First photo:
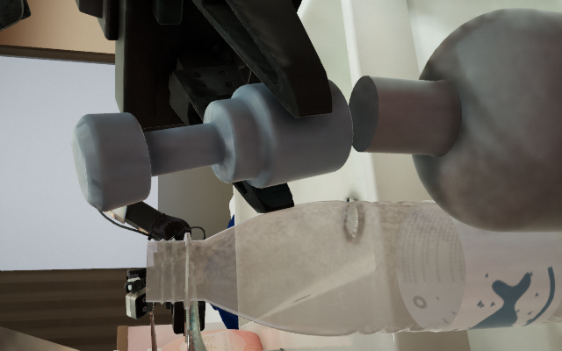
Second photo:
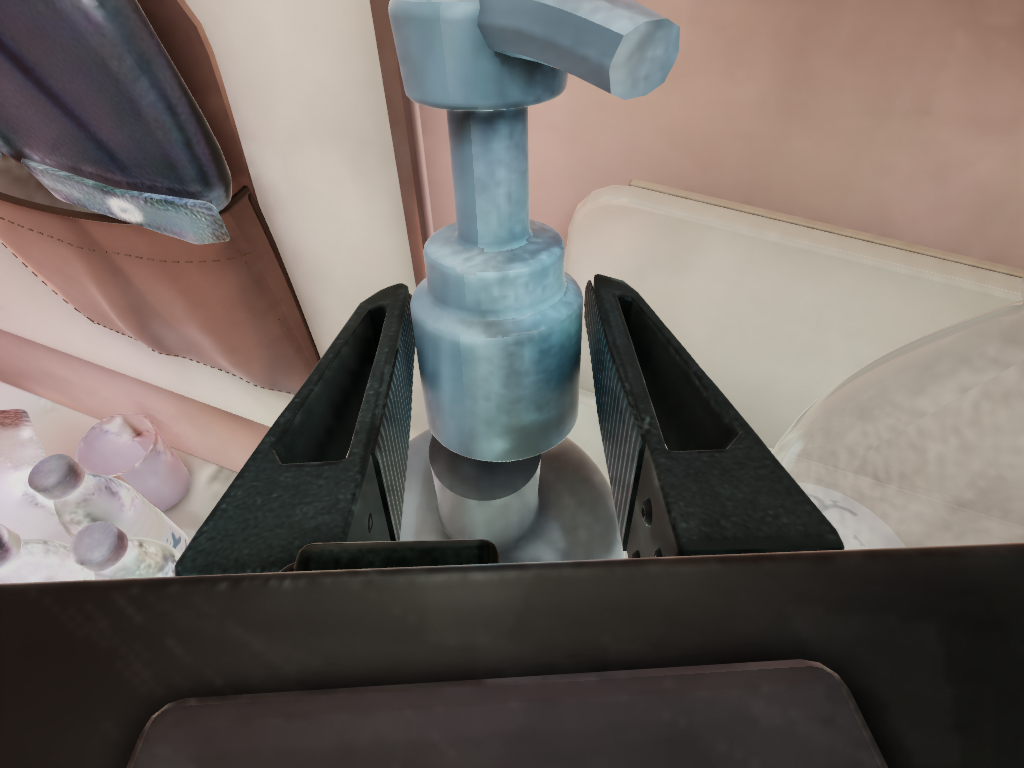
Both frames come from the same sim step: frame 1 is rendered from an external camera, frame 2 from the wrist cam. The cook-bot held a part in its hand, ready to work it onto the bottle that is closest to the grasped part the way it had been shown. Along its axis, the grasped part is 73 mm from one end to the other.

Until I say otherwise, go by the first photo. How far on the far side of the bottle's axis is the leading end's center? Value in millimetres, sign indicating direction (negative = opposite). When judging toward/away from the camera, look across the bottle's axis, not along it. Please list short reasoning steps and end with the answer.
The first photo: leading end at (324, 125), bottle at (361, 114)
The second photo: leading end at (502, 411), bottle at (485, 448)
Let g be the gap along the axis, d the offset away from the first photo's camera, and s the offset downward in the first photo
s ≈ 3.9 mm
In the first photo it looks 11.0 mm out along the axis: 0.92 g + 0.4 d - 0.01 s = 11.0
In the second photo it looks 7.1 mm out along the axis: 0.49 g - 0.69 d + 0.53 s = 7.1
Solving: g = 11.6 mm, d = 0.9 mm
Answer: 0.9
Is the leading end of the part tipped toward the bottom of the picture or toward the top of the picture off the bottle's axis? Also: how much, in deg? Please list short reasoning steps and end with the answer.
Leading end at (324, 125)
50 mm back along its center line: (166, 151)
If it were straight, that would be at (157, 116)
The difference has a component of 32.7 px toward the bottom of the picture
At about 3.69 px/mm, that's 32.7 / 3.69 = 8.9 mm
Its rear end leans asin(8.9 / 50) = 10° that way, so its leading end points toward the top of the picture
Answer: up, 10 deg
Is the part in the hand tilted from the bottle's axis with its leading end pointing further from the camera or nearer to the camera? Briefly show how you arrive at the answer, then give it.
If it were straight, the part would be seen about 70° from end-on
It's seen about 56° from end-on
Its rear end leans 70 - 56 = 14° nearer to the camera, so its leading end points further from the camera
Answer: further
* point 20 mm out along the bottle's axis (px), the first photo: (300, 110)
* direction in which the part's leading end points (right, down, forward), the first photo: [0.86, -0.18, 0.47]
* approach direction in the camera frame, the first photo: [0.97, 0.02, 0.26]
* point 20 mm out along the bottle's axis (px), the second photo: (482, 394)
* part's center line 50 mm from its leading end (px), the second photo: (489, 148)
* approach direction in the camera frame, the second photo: [-0.01, 0.58, 0.81]
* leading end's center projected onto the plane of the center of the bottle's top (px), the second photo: (502, 441)
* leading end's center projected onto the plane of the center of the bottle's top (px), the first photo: (359, 126)
